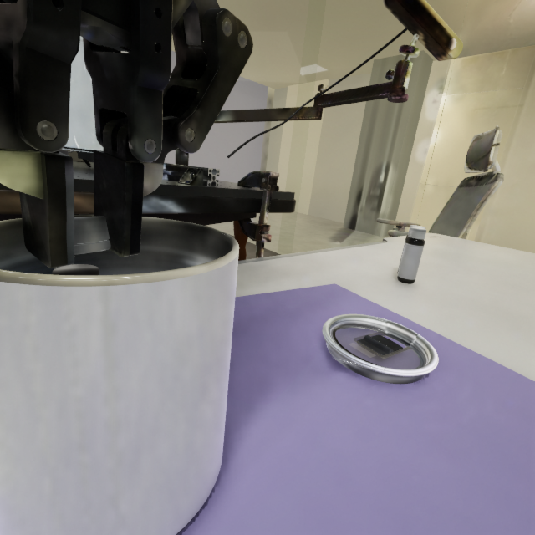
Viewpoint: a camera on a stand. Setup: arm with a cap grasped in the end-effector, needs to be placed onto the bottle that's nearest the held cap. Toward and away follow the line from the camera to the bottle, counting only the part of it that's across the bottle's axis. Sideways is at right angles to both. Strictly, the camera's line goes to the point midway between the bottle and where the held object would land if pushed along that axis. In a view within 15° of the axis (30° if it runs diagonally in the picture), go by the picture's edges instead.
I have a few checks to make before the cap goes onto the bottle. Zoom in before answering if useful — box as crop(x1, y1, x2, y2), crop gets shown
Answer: crop(40, 210, 140, 310)
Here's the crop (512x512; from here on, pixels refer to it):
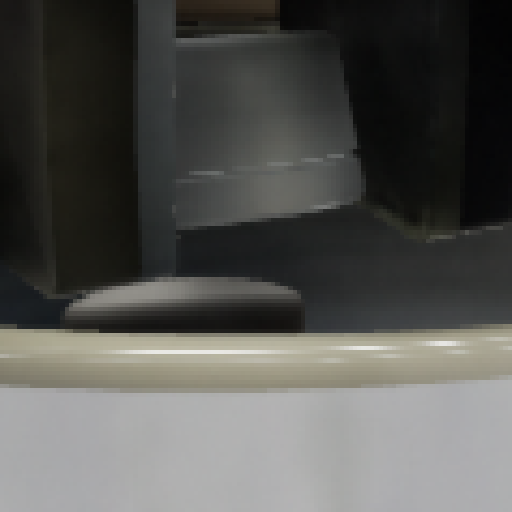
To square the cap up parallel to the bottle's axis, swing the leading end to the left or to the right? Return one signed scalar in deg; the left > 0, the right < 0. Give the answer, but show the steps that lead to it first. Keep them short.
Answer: Leading end at (213, 212)
10 mm back along its center line: (189, 84)
If it were straight, that would be at (203, 86)
The difference has a component of 13.4 px to the left
At about 15.4 px/mm, that's 13.4 / 15.4 = 0.9 mm
Its rear end leans asin(0.9 / 10) = 5° that way, so its leading end points to the right
So: 5
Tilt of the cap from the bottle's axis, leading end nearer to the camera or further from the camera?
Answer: Nearer
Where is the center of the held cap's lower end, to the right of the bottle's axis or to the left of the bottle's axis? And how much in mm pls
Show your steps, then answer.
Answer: Leading end at (213, 212), bottle at (187, 308)
Gap along the axis ≈ 7.4 mm
Pushed straight on, it lands at (220, 300)
Its miss has a component of 33.5 px to the right
Scale that way ≈ 14.95 px/mm
Offset = 33.5 / 14.95 = 2.2 mm
So: Right, 2.2 mm
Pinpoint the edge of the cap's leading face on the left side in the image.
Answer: (46, 230)
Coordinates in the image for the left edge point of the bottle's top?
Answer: (60, 316)
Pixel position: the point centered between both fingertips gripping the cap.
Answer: (231, 212)
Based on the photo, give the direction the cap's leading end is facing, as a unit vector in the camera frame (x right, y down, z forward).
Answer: [0.06, 0.98, 0.20]
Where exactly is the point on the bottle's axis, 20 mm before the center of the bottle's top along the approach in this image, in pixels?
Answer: (165, 55)
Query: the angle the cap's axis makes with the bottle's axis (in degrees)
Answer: 11°
